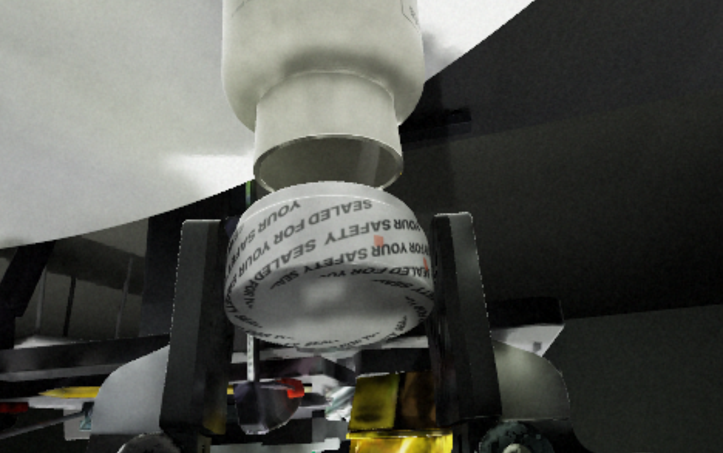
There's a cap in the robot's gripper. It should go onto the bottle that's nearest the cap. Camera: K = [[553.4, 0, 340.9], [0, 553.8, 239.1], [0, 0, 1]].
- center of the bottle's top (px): (328, 173)
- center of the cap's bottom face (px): (327, 235)
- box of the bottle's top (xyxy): [252, 134, 403, 203]
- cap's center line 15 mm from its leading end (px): (329, 301)
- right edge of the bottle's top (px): (404, 170)
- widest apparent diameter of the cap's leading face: 182 px
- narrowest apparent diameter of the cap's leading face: 96 px
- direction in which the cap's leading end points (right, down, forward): [-0.04, -0.86, 0.52]
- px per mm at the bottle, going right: 4.6
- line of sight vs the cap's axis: 58.4°
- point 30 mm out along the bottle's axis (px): (334, 308)
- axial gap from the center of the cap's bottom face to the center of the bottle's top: 15.0 mm
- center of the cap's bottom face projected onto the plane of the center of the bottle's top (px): (325, 169)
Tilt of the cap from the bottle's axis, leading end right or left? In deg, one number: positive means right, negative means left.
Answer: +0.5
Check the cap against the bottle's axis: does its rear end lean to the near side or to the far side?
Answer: near side
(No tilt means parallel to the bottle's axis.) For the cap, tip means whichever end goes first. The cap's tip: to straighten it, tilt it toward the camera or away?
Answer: Toward, by 11.4°.
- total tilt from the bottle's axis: 11.4°
